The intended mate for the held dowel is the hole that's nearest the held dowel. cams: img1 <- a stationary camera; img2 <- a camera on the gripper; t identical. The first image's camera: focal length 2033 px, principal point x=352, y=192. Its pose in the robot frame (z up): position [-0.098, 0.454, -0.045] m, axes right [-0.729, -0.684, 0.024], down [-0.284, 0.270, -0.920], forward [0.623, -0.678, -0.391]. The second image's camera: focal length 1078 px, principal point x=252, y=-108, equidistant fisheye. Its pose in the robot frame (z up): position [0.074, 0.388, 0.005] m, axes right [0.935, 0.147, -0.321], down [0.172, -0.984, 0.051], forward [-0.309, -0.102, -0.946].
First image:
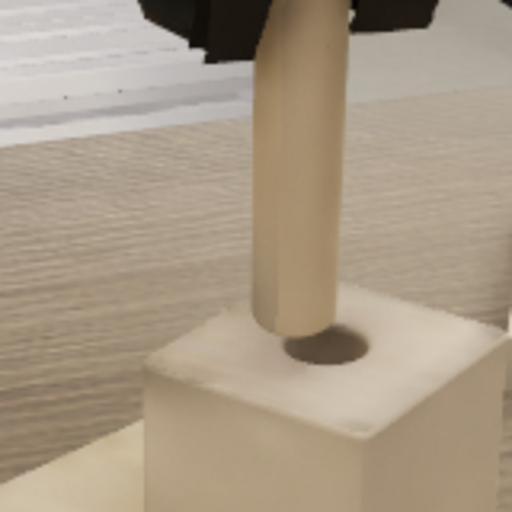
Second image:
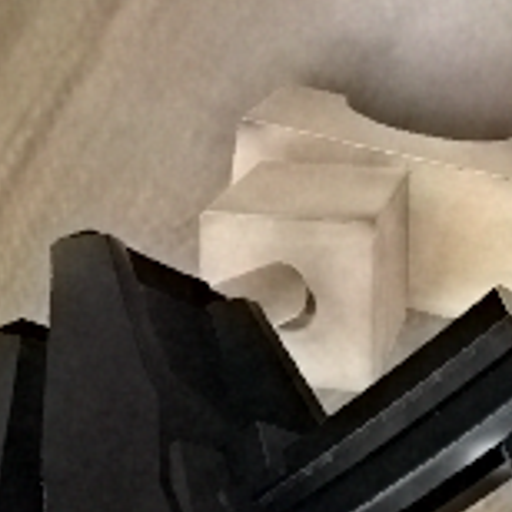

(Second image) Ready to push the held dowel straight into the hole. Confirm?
Not yet. Tilt the held dowel's rear end 8 deg right and 11 deg down in the image, pivoting on its leading end. Move the held dowel 0.8 mm left and 5.0 mm down in the image. Then slide it straight in.
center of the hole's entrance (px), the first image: x=325, y=343
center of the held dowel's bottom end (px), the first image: x=293, y=312
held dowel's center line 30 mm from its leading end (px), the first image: x=300, y=79
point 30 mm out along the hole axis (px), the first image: x=330, y=88
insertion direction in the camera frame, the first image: [-0.02, 0.92, 0.39]
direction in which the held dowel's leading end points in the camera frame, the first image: [-0.04, 0.80, 0.59]
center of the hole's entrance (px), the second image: x=286, y=304
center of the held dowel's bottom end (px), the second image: x=281, y=290
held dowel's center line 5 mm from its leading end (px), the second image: x=266, y=297
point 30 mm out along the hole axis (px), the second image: x=221, y=390
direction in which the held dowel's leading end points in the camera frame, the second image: [0.45, 0.14, 0.88]
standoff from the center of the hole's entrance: 5.6 mm
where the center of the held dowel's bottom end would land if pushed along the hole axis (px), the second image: x=291, y=277
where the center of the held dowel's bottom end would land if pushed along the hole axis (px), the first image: x=293, y=357
